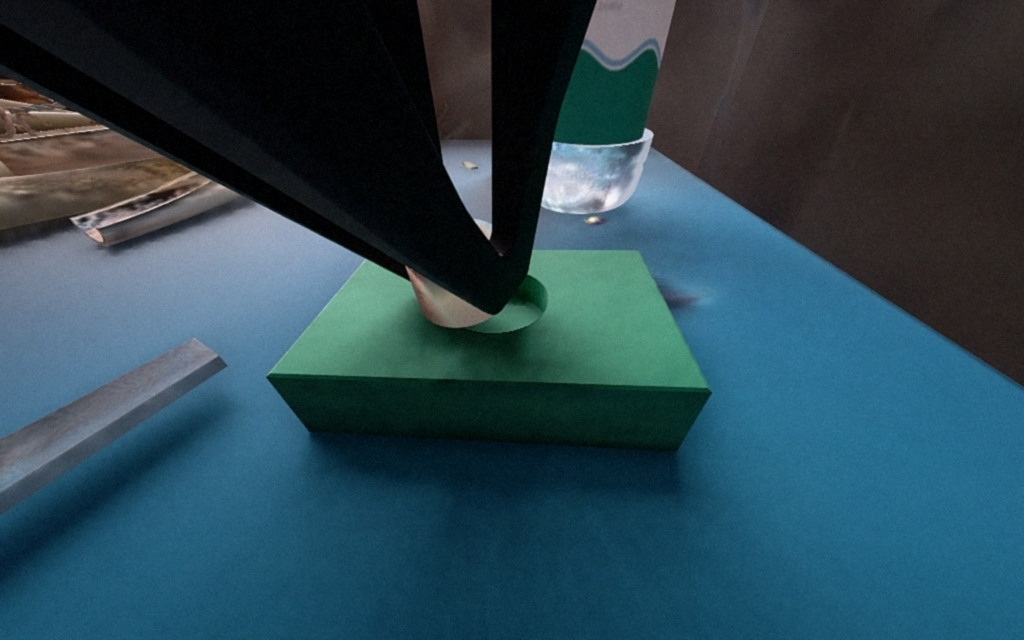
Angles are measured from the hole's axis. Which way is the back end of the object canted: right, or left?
It's canted left.
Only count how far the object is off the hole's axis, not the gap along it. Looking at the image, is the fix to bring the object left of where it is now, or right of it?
The fix is to bring it right.
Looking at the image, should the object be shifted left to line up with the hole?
No
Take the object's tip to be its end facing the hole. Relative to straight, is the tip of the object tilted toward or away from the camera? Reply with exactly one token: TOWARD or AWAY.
AWAY
